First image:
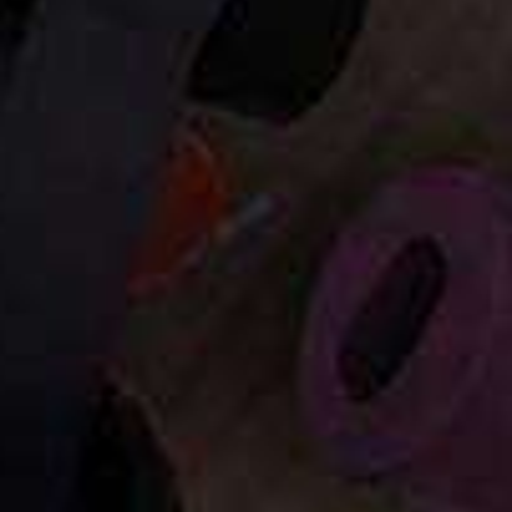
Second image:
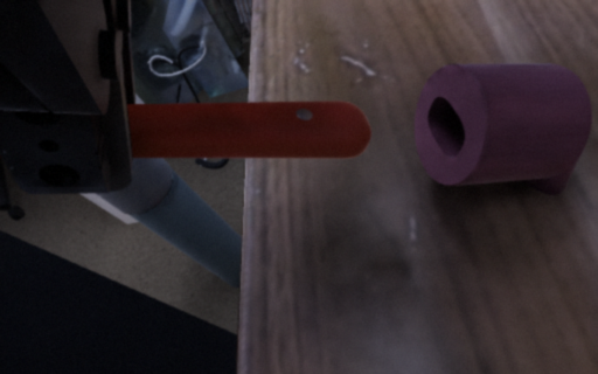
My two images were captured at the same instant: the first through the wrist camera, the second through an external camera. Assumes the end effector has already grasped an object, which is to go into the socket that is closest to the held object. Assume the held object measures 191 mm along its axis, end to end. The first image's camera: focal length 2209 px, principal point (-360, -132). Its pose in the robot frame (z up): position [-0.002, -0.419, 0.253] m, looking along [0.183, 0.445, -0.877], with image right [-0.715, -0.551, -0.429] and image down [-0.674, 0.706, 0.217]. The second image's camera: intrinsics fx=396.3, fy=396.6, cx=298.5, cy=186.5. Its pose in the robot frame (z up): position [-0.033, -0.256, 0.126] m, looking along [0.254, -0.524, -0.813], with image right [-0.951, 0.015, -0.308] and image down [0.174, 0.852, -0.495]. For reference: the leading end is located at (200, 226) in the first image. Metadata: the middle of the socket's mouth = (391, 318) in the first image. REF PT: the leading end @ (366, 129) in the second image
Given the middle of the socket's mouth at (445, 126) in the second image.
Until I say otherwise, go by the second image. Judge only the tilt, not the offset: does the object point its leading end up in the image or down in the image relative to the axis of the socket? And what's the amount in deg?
Down, 2°
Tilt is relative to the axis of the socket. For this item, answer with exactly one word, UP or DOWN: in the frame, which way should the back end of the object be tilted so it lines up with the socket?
DOWN
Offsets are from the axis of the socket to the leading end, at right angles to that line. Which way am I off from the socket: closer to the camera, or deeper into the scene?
Deeper into the scene.
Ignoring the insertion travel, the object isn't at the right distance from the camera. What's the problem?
It's too far from the camera.
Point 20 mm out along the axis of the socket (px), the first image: (221, 251)
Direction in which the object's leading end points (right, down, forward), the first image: [0.91, 0.36, 0.21]
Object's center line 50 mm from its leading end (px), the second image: (174, 128)
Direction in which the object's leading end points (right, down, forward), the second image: [0.96, -0.04, 0.27]
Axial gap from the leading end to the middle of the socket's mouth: 23.0 mm
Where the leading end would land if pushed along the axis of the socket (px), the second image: (441, 125)
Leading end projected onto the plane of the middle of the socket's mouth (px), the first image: (395, 303)
